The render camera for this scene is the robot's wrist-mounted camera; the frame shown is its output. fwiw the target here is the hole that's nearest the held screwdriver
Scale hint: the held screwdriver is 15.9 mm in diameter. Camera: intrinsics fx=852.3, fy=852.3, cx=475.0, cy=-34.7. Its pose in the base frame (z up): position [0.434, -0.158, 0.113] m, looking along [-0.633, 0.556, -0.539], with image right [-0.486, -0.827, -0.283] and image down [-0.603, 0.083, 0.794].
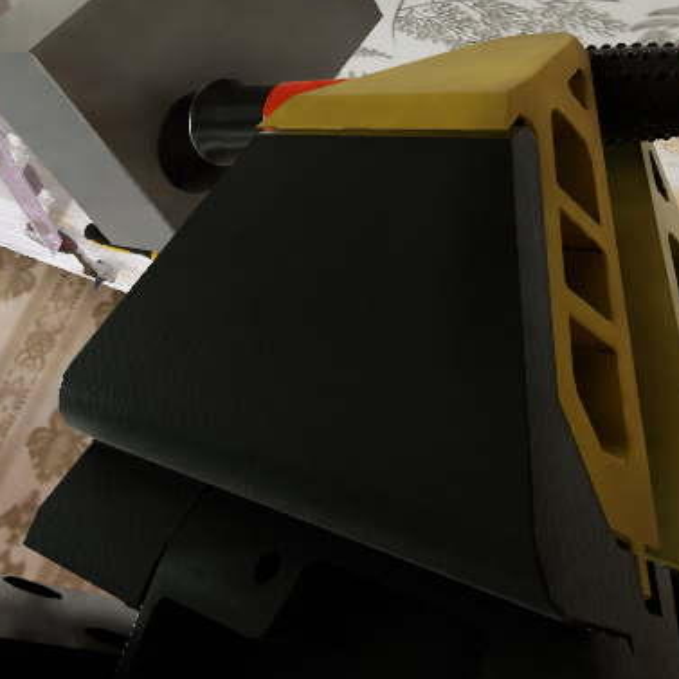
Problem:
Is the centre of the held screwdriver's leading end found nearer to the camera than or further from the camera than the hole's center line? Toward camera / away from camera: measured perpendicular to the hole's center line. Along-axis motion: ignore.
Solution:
Nearer
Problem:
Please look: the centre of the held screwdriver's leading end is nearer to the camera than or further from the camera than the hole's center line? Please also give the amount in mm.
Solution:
3.1 mm nearer
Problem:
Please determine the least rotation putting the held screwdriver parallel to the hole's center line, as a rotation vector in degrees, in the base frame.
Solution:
[-5, 0, 1]
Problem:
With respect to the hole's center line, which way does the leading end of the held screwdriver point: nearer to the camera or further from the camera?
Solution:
Nearer
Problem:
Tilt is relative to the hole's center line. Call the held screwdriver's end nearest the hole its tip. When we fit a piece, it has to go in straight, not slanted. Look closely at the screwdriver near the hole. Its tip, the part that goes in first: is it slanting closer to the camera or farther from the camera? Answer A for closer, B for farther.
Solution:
A
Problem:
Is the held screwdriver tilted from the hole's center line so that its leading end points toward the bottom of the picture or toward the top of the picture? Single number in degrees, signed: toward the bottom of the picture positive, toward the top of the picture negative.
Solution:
4
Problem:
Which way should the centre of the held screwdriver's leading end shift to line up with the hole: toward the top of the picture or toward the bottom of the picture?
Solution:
Down
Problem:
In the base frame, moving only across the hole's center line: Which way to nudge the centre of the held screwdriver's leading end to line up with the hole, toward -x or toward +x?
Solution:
-x
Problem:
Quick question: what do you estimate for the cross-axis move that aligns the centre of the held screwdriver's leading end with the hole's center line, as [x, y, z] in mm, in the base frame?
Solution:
[-4.4, 0.0, 2.0]
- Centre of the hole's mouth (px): (201,141)
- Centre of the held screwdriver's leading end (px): (219,121)
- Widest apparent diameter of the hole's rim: 104 px
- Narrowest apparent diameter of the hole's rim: 82 px
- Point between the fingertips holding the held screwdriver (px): (564,62)
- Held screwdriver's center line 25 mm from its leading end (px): (322,114)
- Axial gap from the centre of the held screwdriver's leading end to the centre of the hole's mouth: 8.4 mm
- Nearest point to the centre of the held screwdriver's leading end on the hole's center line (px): (230,142)
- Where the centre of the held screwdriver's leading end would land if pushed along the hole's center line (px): (189,120)
